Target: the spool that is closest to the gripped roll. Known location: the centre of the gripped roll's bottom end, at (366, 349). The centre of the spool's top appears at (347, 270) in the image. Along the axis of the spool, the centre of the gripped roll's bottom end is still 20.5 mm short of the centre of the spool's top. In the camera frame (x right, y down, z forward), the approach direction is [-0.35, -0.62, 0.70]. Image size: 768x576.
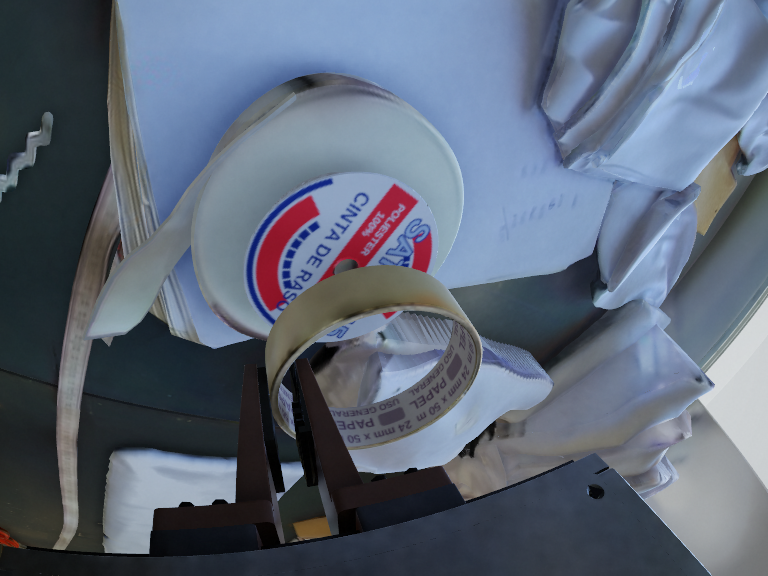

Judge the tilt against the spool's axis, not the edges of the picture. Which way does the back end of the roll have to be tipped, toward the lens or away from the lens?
Away from the lens

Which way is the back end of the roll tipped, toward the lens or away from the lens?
Toward the lens

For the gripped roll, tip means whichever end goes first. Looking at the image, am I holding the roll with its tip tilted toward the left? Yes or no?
No

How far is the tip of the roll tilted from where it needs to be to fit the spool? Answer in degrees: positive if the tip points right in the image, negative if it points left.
+3°

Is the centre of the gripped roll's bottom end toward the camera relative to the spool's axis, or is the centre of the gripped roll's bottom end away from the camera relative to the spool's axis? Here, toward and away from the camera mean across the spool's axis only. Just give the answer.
Away

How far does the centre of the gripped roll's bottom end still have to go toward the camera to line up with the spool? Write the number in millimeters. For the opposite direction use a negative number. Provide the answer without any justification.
24

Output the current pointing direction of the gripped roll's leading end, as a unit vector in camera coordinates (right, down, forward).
[-0.29, -0.58, 0.76]

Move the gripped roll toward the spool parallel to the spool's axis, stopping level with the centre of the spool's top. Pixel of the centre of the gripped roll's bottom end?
(351, 315)
